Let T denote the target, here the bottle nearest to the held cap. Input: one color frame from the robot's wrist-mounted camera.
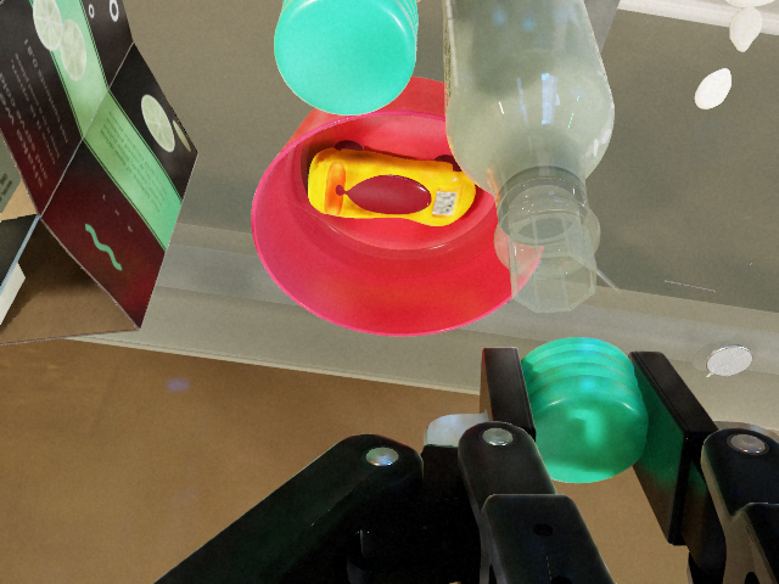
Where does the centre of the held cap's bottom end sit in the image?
(571, 382)
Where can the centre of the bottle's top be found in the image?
(553, 283)
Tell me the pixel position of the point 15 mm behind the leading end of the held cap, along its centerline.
(582, 435)
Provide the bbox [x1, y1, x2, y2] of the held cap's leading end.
[509, 334, 635, 426]
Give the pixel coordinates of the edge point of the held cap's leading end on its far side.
(578, 425)
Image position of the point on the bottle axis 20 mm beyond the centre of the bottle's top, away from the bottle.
(563, 348)
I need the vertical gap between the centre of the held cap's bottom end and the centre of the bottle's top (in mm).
27.4 mm
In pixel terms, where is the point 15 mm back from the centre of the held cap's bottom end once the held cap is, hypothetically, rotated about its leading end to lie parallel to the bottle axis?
(581, 442)
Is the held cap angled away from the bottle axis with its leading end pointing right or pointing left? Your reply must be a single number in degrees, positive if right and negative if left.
-2
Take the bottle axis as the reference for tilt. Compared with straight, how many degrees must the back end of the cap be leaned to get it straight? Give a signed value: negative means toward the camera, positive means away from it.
+8°
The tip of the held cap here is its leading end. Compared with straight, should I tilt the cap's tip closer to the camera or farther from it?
Closer to the camera.
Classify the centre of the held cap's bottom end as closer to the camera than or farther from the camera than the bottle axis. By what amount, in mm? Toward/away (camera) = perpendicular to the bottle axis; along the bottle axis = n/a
Farther, 2.3 mm
